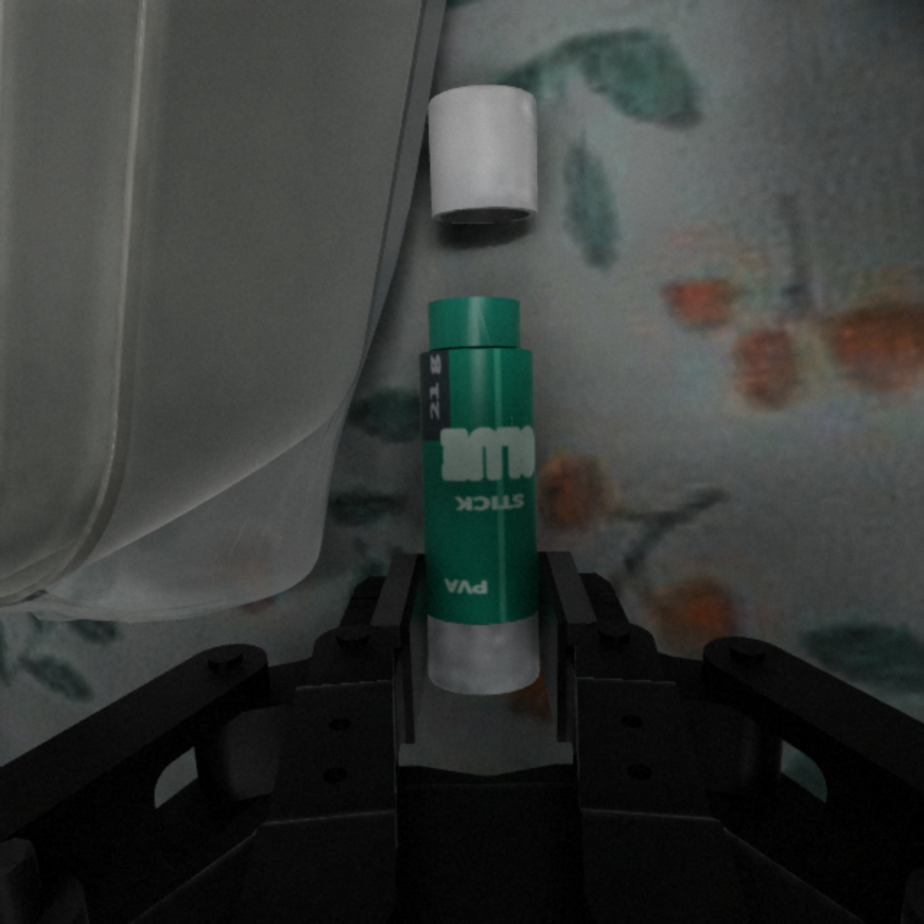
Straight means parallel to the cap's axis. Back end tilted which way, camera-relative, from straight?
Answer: Toward the camera.

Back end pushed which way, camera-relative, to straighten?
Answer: Away from the camera.

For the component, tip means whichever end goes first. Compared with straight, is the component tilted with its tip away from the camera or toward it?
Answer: It's tilted with its tip away from the camera.

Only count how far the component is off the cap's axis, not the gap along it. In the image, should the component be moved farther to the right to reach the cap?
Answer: Yes

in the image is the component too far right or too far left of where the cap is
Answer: too far left

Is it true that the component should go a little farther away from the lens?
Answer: Yes

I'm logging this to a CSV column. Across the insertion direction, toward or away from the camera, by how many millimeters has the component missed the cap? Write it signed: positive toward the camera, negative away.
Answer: 19.5

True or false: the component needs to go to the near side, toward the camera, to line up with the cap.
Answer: False
